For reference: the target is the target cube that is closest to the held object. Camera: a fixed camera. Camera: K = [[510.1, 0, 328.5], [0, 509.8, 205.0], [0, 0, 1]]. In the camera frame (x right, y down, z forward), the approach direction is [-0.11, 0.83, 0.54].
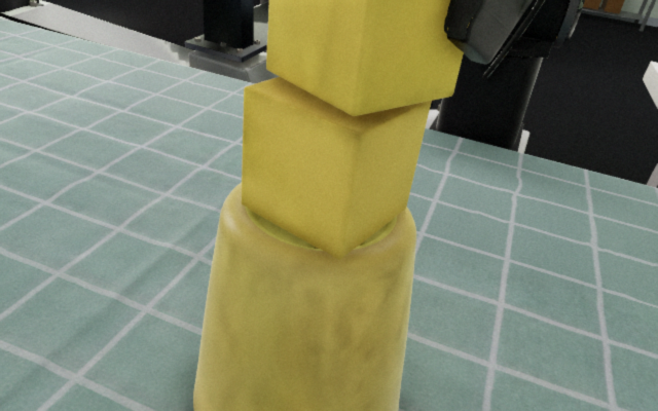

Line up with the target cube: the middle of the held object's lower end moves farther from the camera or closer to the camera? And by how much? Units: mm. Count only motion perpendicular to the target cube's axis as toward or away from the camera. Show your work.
Leading end at (358, 83), target cube at (341, 92)
Gap along the axis ≈ 1.6 mm
Pushed straight on, it lands at (357, 89)
Its miss has a component of 5.1 px farther from the camera
Scale that way ≈ 1.38 px/mm
Offset = 5.1 / 1.38 = 3.7 mm
Final answer: Closer, 3.7 mm
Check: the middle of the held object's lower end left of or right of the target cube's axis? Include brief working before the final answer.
Leading end at (358, 83), target cube at (341, 92)
Gap along the axis ≈ 1.6 mm
Pushed straight on, it lands at (357, 89)
Its miss has a component of 16.2 px right
Scale that way ≈ 3.94 px/mm
Offset = 16.2 / 3.94 = 4.1 mm
Final answer: Right
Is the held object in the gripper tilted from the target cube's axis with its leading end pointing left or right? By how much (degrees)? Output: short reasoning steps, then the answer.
Leading end at (358, 83)
10 mm back along its center line: (364, 43)
If it were straight, that would be at (364, 44)
The difference has a component of 0.3 px left
At about 4.09 px/mm, that's 0.3 / 4.09 = 0.1 mm
Its top leans asin(0.1 / 10) = 1° that way, so its leading end points right
Final answer: Right, 1°
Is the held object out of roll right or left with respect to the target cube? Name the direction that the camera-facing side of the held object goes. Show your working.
Across its leading end, its midline runs from (304, 91) to (404, 76)
Matched to the target cube, that would run from (317, 97) to (392, 71)
So it's rolled about 14° left
Final answer: Left
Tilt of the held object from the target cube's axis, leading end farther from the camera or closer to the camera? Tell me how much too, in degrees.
Closer, 2°
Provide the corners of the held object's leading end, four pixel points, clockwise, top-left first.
(264, 70), (362, 58), (454, 97), (353, 118)
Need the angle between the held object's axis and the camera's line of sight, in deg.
73°
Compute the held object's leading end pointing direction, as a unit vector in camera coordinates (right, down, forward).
[-0.11, 0.85, 0.52]
